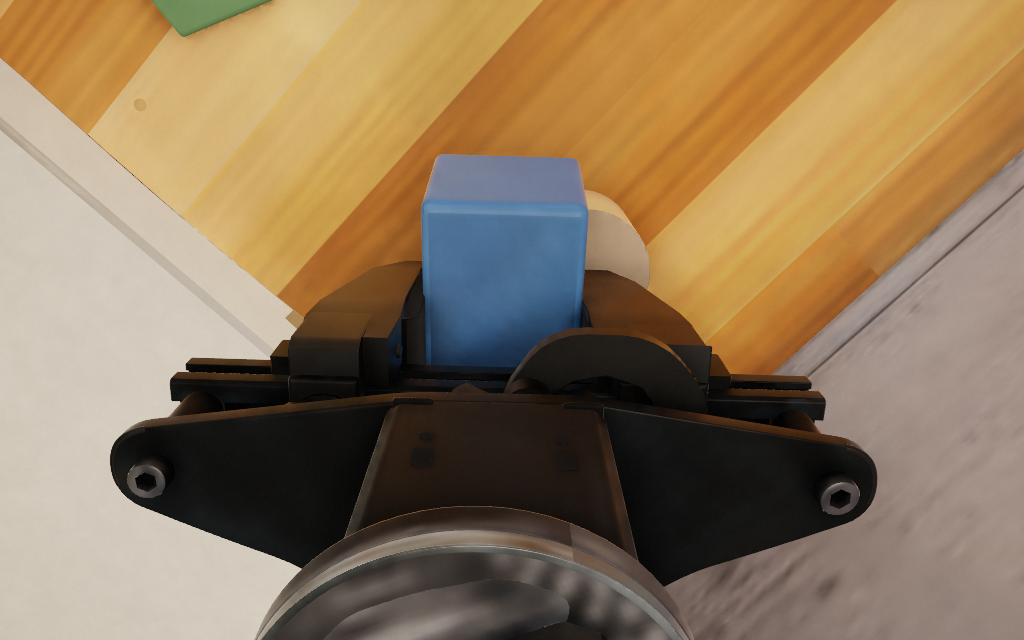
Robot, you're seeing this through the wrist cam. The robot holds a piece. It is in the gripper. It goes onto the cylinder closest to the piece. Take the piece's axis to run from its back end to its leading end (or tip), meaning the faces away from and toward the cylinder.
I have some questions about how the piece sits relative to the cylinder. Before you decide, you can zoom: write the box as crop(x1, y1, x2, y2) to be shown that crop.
crop(300, 140, 760, 600)
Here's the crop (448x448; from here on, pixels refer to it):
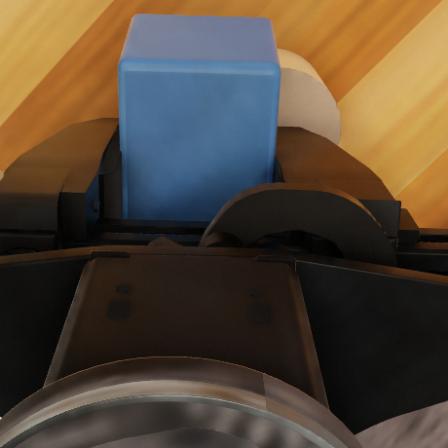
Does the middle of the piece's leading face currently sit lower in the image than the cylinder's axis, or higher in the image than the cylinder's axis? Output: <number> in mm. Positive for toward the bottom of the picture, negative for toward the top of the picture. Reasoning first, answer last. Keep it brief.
Leading end at [198, 147], cylinder at [278, 130]
Gap along the axis ≈ 5.8 mm
Pushed straight on, it lands at [199, 141]
Its miss has a component of 11.0 px toward the bottom of the picture
Scale that way ≈ 4.3 px/mm
Offset = 11.0 / 4.3 = 2.6 mm
Final answer: +2.6
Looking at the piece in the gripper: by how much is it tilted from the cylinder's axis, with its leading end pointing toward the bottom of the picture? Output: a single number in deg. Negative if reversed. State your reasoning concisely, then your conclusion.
Leading end at [198, 147]
20 mm back along its center line: [196, 190]
If it were straight, that would be at [196, 174]
The difference has a component of 16.1 px toward the bottom of the picture
At about 4.85 px/mm, that's 16.1 / 4.85 = 3.3 mm
Its back end leans asin(3.3 / 20) = 9° that way, so its leading end points toward the top of the picture
Final answer: -9
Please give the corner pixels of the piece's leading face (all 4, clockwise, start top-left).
[132, 11], [272, 15], [256, 265], [135, 261]
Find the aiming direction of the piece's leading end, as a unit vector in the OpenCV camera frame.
[0.01, -0.45, 0.89]
